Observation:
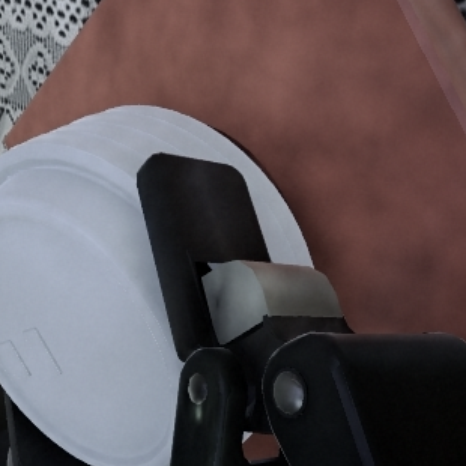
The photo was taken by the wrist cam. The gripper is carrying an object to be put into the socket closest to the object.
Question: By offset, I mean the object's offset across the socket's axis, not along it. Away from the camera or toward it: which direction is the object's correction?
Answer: Away from the camera.

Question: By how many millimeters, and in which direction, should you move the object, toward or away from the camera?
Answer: 12.9 mm away from the camera

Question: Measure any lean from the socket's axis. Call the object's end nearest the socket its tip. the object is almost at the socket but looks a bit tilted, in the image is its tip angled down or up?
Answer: its tip is angled up.

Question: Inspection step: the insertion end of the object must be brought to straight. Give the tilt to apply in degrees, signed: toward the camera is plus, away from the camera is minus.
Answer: 3°

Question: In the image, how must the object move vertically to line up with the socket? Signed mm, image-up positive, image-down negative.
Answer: -2.5 mm

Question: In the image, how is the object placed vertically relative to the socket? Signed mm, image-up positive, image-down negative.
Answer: +2.5 mm
